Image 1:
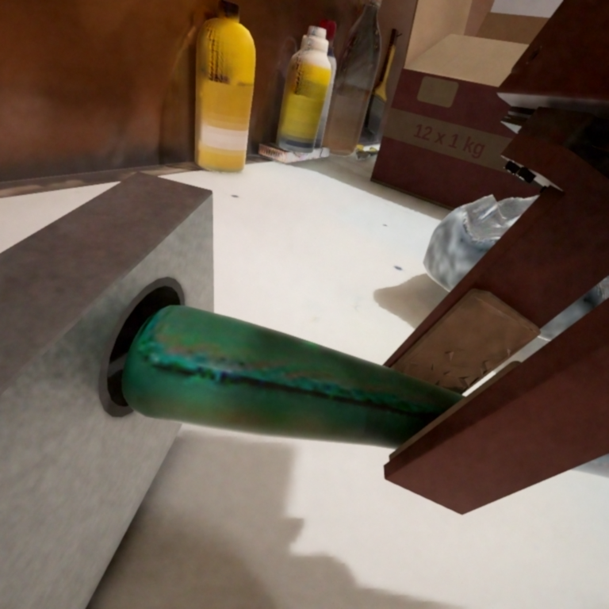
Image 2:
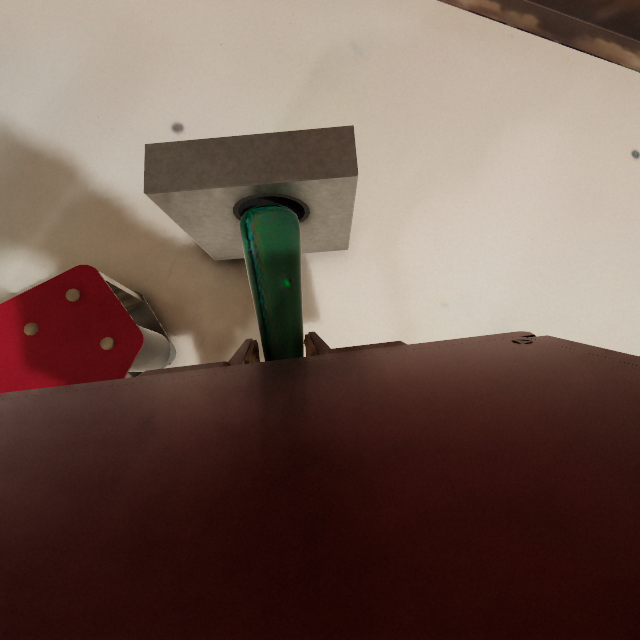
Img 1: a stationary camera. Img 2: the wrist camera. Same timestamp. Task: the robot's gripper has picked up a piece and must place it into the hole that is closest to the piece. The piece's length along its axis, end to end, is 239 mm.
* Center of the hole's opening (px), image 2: (272, 212)
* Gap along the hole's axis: 0.4 mm
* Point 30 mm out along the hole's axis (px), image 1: (255, 372)
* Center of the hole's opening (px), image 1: (150, 343)
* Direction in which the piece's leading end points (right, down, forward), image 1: [-0.98, -0.22, 0.00]
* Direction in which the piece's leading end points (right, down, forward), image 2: [-0.13, -0.98, 0.16]
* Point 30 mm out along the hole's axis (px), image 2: (274, 266)
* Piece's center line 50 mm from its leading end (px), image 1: (327, 393)
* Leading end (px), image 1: (148, 353)
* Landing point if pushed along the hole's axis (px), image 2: (269, 214)
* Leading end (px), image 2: (269, 215)
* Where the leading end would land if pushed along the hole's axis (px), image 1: (146, 353)
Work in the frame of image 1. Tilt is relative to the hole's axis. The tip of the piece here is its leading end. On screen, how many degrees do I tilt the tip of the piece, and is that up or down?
3°, up
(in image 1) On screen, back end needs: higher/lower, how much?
Lower, 3°
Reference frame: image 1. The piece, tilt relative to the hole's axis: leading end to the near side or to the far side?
Near side
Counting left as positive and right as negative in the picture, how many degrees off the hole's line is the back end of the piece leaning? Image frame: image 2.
-3°
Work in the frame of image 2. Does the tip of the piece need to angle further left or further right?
Further right
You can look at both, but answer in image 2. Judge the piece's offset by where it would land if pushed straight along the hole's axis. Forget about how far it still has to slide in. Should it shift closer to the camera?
Yes
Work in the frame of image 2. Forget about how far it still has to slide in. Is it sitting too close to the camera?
No
